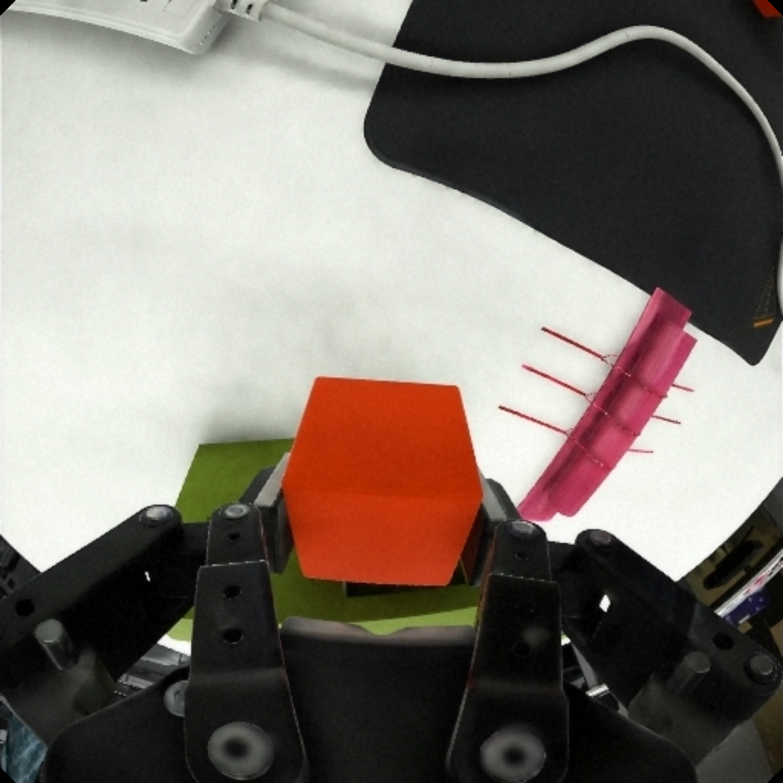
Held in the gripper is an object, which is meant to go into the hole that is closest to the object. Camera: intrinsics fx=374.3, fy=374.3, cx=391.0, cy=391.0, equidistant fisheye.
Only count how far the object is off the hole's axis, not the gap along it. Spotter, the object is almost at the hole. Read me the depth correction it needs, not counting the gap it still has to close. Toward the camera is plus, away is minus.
-6.7 mm
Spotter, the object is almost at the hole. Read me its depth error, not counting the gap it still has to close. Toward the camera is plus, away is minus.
+6.7 mm
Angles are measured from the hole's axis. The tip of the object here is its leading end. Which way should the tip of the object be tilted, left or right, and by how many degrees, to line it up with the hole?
Right, 6 degrees
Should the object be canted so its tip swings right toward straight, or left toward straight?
Right
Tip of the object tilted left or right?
Left
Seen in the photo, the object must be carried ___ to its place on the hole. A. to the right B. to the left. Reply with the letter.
A
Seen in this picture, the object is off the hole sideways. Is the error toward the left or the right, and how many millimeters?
Toward the left, 8.7 mm
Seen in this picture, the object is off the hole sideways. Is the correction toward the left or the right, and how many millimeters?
Toward the right, 8.7 mm
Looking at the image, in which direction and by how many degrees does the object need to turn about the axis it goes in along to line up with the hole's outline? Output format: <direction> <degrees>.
counterclockwise 7
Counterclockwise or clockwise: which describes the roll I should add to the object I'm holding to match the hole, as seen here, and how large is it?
Counterclockwise, 7°.
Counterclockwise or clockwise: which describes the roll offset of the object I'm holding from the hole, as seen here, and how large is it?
Clockwise, 7°.
